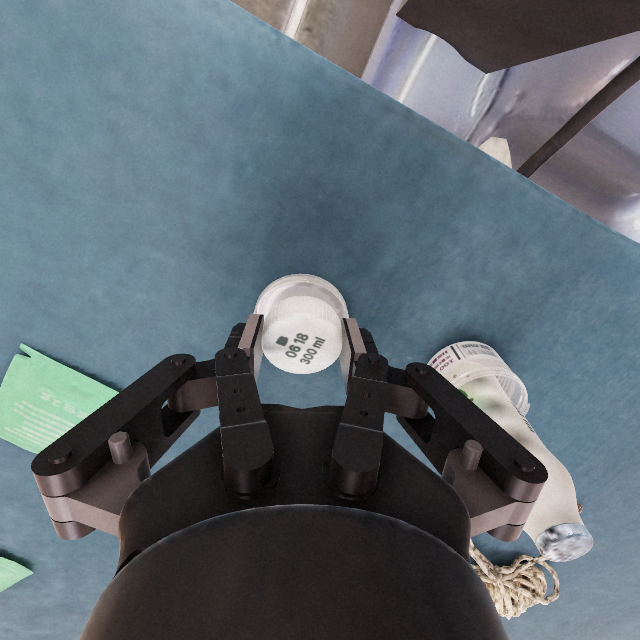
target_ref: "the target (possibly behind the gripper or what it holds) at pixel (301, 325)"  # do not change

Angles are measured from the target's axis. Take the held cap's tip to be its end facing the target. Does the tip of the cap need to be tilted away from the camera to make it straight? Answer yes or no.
yes

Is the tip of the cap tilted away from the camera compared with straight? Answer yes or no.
no

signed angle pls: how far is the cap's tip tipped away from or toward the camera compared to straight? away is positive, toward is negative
-9°

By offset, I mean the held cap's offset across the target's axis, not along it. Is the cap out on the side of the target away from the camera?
No
